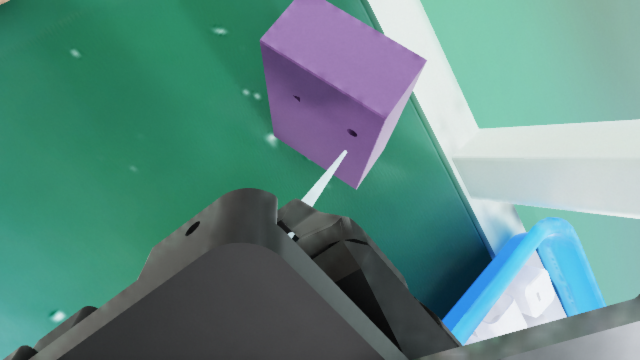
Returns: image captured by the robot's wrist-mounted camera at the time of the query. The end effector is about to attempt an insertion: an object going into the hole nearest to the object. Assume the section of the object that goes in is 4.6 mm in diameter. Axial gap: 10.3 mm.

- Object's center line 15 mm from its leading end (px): (326, 177)
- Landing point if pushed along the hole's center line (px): (359, 132)
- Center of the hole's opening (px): (352, 132)
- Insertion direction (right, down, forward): [0.56, -0.78, 0.28]

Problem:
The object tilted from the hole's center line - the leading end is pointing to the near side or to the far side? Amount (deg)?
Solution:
10° to the far side

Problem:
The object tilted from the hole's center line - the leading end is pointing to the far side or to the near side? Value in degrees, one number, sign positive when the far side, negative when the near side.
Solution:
+10
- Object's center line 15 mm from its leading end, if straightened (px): (325, 180)
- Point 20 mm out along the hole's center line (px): (325, 169)

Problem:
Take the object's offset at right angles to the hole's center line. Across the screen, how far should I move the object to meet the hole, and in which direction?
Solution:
2.4 mm to the left

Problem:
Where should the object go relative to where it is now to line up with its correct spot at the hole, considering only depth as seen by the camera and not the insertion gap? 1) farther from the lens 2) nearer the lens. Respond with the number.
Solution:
1
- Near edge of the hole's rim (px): (353, 130)
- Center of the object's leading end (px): (345, 151)
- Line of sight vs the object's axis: 58°
